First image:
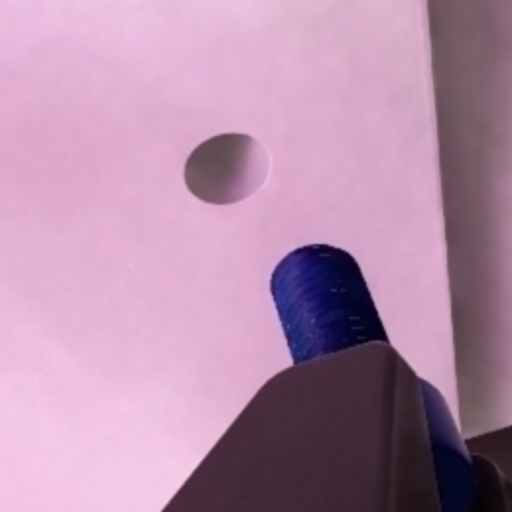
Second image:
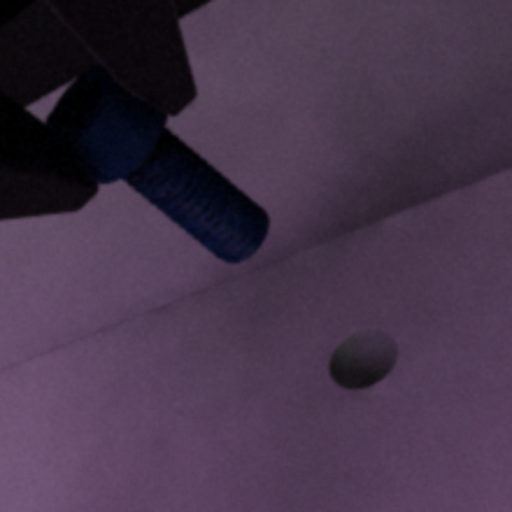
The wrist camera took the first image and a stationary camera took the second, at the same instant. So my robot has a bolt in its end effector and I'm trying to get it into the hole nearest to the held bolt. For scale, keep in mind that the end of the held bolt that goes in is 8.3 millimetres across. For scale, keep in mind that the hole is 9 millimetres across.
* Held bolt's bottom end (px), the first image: [314, 278]
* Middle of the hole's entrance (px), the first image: [228, 170]
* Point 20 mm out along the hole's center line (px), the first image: [272, 299]
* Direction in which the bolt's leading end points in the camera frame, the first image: [-0.23, -0.61, 0.76]
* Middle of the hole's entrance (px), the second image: [362, 357]
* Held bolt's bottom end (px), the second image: [243, 235]
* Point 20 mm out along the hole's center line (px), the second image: [273, 260]
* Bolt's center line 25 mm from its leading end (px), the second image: [99, 119]
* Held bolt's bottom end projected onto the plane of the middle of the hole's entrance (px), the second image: [339, 339]
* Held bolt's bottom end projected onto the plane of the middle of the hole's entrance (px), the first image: [260, 138]

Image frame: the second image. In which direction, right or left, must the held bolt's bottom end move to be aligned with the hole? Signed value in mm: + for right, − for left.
+0.7

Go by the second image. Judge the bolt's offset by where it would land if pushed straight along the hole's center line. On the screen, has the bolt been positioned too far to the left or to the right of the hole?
It has been positioned too far to the left.

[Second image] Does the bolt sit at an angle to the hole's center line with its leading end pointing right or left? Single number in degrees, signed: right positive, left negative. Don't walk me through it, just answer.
+7

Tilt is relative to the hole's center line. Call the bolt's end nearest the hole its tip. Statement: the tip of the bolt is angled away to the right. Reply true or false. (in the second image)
true

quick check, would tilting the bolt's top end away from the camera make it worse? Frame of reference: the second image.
yes

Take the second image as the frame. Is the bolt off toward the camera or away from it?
away

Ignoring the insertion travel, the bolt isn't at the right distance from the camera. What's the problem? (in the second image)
It's too far from the camera.
